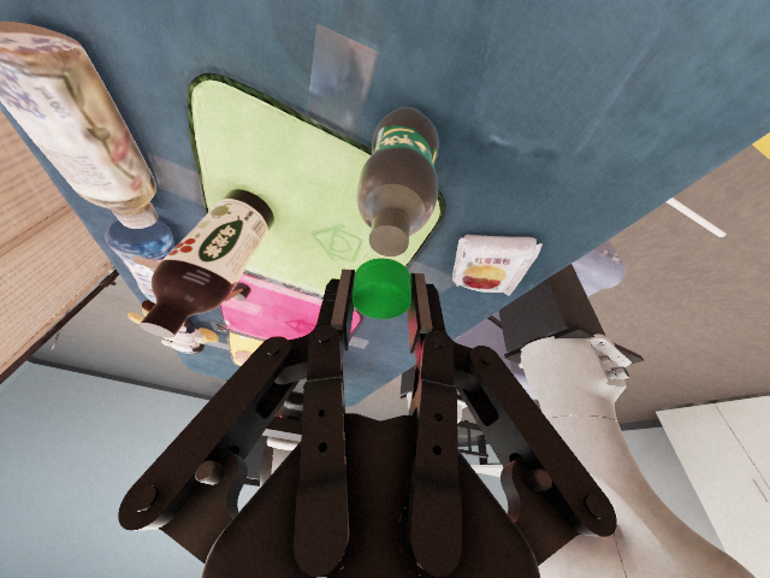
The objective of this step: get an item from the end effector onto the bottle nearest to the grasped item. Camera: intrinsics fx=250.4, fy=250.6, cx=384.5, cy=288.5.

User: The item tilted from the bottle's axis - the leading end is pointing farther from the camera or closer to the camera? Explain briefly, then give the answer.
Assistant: Leading end at (382, 278)
10 mm back along its center line: (382, 292)
If it were straight, that would be at (380, 292)
The difference has a component of 0.8 px closer to the camera
At about 1.16 px/mm, that's 0.8 / 1.16 = 0.7 mm
Its tail end leans asin(0.7 / 10) = 4° that way, so its leading end points farther from the camera
So: farther
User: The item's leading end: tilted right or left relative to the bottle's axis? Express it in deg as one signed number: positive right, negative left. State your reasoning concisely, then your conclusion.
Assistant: Leading end at (382, 278)
10 mm back along its center line: (382, 292)
If it were straight, that would be at (380, 292)
The difference has a component of 1.9 px right
At about 1.92 px/mm, that's 1.9 / 1.92 = 1.0 mm
Its tail end leans asin(1.0 / 10) = 6° that way, so its leading end points left
So: -6
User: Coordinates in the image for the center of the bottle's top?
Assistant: (388, 242)
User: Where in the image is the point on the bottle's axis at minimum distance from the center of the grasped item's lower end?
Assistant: (382, 280)
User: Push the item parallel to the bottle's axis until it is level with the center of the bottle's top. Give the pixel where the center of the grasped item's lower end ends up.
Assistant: (389, 239)
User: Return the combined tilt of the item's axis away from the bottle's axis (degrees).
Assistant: 7
